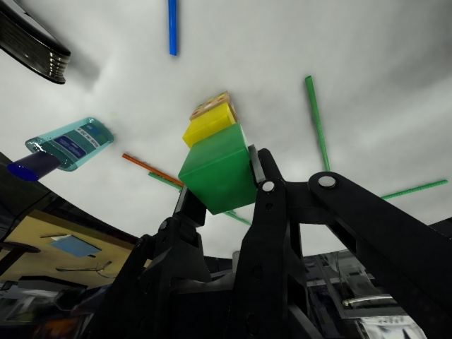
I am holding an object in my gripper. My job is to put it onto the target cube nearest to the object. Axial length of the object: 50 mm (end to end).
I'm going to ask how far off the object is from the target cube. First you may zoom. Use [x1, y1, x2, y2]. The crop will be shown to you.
[110, 100, 270, 260]
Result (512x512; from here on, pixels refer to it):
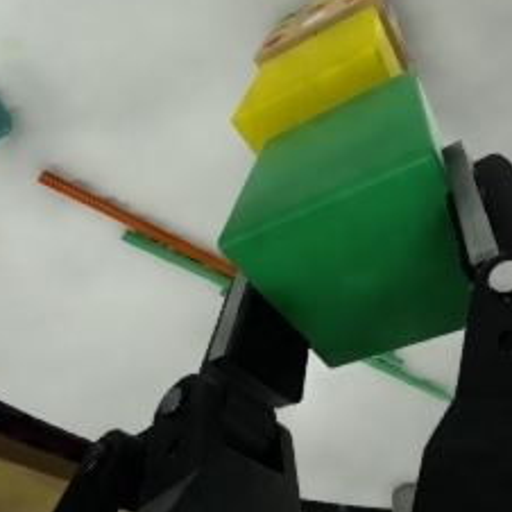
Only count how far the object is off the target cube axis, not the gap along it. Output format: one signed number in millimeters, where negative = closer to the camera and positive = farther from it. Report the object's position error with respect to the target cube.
3.0
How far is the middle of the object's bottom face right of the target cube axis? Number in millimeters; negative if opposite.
+10.5
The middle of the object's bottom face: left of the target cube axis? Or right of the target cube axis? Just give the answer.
Right
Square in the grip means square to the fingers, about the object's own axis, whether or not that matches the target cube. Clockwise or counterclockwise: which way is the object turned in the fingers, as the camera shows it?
clockwise
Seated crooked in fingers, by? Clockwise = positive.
+4.9°
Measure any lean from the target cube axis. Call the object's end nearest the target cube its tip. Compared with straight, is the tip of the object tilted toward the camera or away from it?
The tip is tilted 2.7° away from the camera.
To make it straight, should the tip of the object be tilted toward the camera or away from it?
The tip should be tilted 2.7° toward the camera.
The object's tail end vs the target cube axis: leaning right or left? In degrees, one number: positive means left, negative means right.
+0.9
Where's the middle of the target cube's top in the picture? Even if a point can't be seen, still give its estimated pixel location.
(339, 154)
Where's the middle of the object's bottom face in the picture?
(371, 171)
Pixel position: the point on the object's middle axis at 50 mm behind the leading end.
(370, 283)
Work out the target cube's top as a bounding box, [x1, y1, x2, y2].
[227, 45, 439, 233]
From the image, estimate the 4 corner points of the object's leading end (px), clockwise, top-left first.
(263, 138), (412, 65), (469, 201), (340, 250)
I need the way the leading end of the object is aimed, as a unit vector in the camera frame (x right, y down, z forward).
[0.00, -0.59, 0.81]
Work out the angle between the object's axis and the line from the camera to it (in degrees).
29.5 degrees
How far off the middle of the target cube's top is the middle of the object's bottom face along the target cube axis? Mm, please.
4.8 mm
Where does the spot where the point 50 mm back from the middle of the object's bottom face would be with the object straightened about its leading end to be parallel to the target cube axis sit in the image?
(373, 291)
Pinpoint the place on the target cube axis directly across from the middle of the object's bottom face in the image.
(338, 161)
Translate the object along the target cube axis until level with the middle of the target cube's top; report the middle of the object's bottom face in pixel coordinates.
(371, 163)
